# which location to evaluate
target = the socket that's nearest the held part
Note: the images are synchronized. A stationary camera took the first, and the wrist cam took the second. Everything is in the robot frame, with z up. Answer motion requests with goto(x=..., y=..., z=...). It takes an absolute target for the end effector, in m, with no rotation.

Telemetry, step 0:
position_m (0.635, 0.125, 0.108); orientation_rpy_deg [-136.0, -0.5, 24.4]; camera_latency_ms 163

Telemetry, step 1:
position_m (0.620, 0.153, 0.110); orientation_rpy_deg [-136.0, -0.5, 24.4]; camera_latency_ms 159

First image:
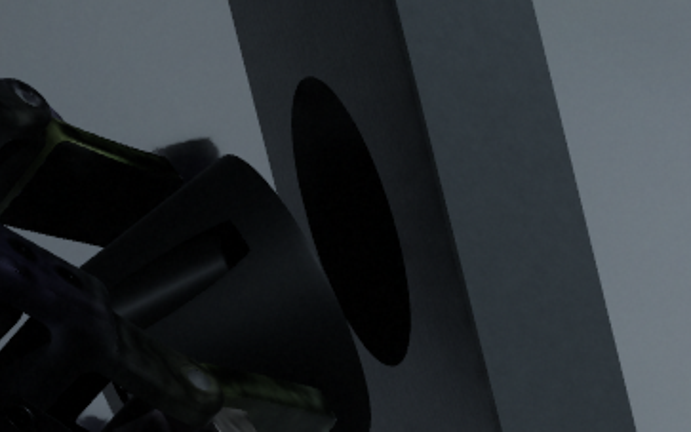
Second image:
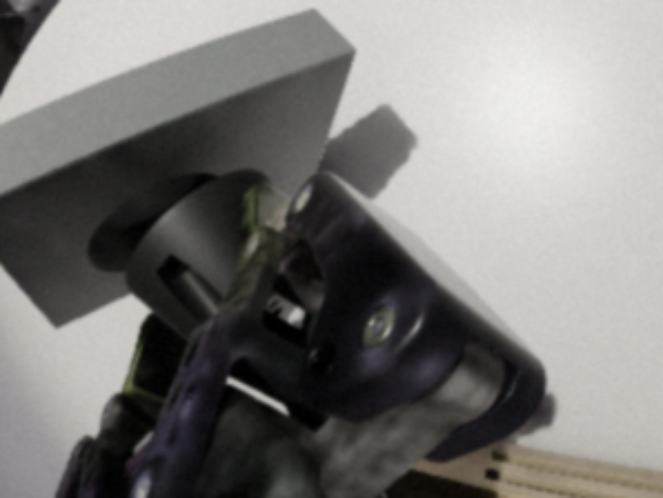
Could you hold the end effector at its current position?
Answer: goto(x=0.620, y=0.153, z=0.110)
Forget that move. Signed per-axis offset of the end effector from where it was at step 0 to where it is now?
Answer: (-0.015, 0.028, 0.002)
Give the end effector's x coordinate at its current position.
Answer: 0.620 m
